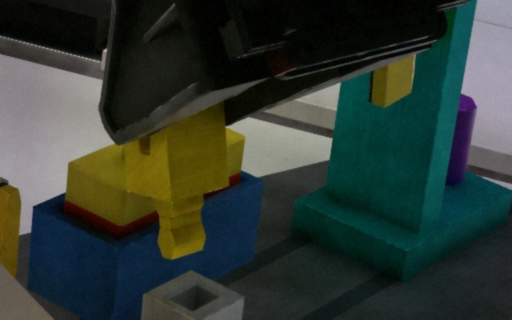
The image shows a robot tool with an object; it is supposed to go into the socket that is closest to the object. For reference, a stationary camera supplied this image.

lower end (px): (182, 253)
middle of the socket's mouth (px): (194, 294)
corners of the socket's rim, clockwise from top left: (164, 296), (196, 280), (223, 293), (192, 310)
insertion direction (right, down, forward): [-0.11, 0.89, 0.43]
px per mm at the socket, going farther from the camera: 1.7
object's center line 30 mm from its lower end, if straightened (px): (193, 161)
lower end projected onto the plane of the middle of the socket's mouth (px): (178, 296)
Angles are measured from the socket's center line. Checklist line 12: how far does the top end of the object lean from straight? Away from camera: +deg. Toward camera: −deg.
11°
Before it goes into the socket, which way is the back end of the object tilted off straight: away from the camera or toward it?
The back end is tilted 11° away from the camera.
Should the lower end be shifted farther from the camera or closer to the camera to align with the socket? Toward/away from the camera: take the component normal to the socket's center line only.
farther
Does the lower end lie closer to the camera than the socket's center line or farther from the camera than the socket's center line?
closer
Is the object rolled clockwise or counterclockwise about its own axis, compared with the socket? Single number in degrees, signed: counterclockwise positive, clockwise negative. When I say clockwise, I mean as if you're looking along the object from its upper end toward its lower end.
-11
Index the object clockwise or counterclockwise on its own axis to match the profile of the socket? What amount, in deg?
counterclockwise, 11°
